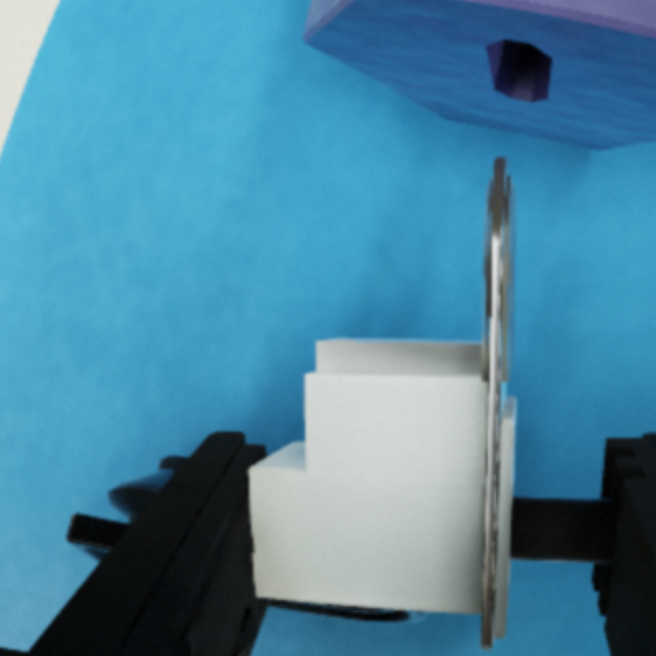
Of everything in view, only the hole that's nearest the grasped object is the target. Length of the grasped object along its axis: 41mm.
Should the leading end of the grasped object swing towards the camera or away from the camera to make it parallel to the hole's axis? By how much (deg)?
Towards, 4°

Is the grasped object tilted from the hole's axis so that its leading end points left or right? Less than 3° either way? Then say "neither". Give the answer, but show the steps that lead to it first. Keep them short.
Leading end at (502, 159)
30 mm back along its center line: (495, 501)
If it were straight, that would be at (433, 488)
The difference has a component of 62.0 px right
At about 11.09 px/mm, that's 62.0 / 11.09 = 5.6 mm
Its rear end leans asin(5.6 / 30) = 11° that way, so its leading end points left
=> Left

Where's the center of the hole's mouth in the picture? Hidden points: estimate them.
(520, 75)

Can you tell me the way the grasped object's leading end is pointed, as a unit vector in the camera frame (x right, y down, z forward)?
[0.02, -0.99, -0.12]

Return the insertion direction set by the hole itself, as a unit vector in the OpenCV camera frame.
[0.20, -0.96, -0.19]

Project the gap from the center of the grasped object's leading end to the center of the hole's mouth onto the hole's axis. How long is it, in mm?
7.8 mm

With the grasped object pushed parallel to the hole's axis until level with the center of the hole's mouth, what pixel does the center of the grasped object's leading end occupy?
(519, 75)
